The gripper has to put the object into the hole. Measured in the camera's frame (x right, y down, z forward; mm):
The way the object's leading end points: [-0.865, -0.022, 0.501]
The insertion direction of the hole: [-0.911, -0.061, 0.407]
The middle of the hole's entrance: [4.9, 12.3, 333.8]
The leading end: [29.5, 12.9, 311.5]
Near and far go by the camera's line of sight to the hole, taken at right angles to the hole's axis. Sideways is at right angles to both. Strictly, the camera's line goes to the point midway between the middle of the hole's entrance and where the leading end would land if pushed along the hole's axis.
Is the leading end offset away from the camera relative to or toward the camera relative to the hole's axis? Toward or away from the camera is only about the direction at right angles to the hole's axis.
Toward
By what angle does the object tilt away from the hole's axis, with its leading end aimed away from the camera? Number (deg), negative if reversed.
6
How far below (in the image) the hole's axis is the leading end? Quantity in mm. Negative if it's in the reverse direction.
-0.7
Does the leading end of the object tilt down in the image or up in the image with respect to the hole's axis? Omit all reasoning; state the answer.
Down
